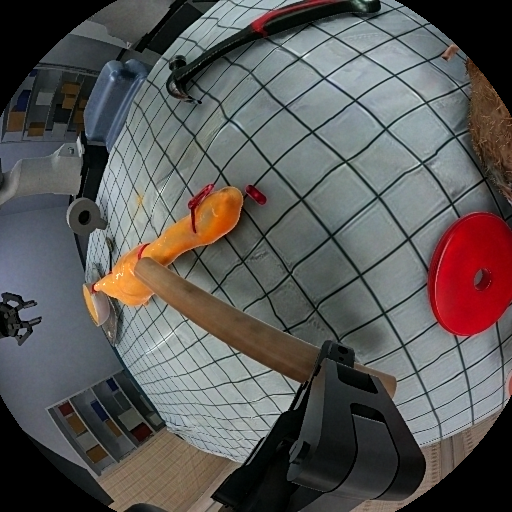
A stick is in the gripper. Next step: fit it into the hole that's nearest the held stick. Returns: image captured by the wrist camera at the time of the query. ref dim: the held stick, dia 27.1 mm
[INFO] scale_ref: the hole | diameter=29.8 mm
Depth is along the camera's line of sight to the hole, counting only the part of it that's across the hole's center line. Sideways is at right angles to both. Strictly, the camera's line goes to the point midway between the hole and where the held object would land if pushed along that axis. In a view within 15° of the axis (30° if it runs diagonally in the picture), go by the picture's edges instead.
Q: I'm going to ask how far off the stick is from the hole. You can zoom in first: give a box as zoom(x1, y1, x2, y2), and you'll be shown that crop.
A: zoom(40, 160, 230, 350)
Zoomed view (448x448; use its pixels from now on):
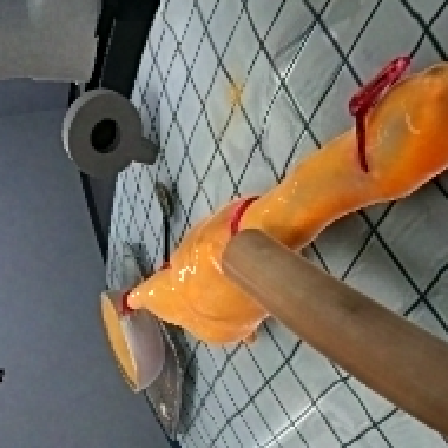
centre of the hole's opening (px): (106, 136)
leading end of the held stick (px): (245, 255)
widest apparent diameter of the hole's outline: 35 px
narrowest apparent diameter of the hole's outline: 30 px
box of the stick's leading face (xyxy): [219, 226, 269, 283]
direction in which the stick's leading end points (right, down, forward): [-0.86, -0.34, 0.39]
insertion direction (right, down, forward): [-0.85, -0.34, 0.41]
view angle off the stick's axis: 40°
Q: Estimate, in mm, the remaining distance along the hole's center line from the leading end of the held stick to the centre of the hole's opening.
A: Unclear at this size: roughly 244 to 290 mm. A closer look would help.
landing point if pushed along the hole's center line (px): (107, 137)
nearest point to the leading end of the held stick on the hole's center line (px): (243, 253)
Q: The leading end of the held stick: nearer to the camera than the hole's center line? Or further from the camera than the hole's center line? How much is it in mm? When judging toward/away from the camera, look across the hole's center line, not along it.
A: Can't tell exactly from this view: probably between 0 mm and 10 mm further. A closer look or another angle would help.
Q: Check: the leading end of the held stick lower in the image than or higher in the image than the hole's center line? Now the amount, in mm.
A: 0 mm
